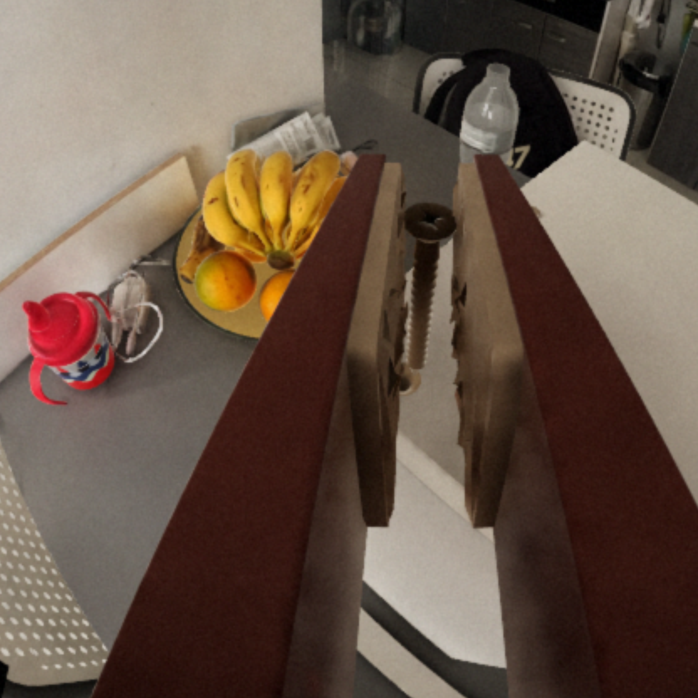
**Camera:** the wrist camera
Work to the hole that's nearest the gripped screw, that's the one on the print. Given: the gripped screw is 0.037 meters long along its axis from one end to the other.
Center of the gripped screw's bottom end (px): (414, 376)
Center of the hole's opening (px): (401, 379)
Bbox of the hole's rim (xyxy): [385, 365, 418, 393]
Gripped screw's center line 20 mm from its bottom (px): (421, 303)
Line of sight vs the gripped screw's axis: 33°
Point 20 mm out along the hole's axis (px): (406, 322)
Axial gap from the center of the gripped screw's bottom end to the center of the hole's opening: 9.9 mm
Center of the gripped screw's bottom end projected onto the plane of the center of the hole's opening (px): (411, 400)
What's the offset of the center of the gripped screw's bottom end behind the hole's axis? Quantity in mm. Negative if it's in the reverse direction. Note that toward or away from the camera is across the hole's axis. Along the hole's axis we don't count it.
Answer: -4.7
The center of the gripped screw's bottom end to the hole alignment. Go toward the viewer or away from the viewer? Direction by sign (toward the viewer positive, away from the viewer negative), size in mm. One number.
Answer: -4.7
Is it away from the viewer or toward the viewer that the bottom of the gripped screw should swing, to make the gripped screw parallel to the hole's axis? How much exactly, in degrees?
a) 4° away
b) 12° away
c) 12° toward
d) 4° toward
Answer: a
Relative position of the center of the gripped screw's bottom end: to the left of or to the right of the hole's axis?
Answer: Right
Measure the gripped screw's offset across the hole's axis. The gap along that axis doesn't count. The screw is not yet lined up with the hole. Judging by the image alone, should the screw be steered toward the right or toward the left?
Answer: Toward the left
